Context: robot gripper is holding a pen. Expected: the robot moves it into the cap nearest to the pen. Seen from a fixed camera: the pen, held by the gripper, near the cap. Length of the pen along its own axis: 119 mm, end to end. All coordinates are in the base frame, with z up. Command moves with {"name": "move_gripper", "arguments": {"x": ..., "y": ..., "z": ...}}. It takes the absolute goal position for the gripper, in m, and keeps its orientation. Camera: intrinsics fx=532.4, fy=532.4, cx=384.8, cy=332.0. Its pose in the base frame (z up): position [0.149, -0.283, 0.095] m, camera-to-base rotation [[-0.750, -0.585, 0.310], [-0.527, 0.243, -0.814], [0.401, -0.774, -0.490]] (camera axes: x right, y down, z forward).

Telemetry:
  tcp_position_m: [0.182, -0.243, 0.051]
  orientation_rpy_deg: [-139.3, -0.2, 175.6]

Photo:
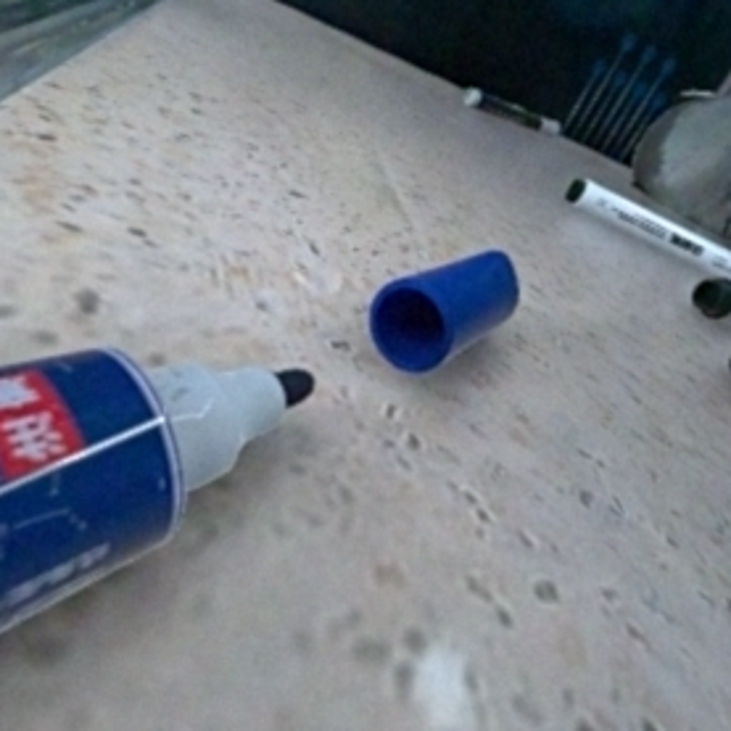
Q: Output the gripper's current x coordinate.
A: 0.182 m
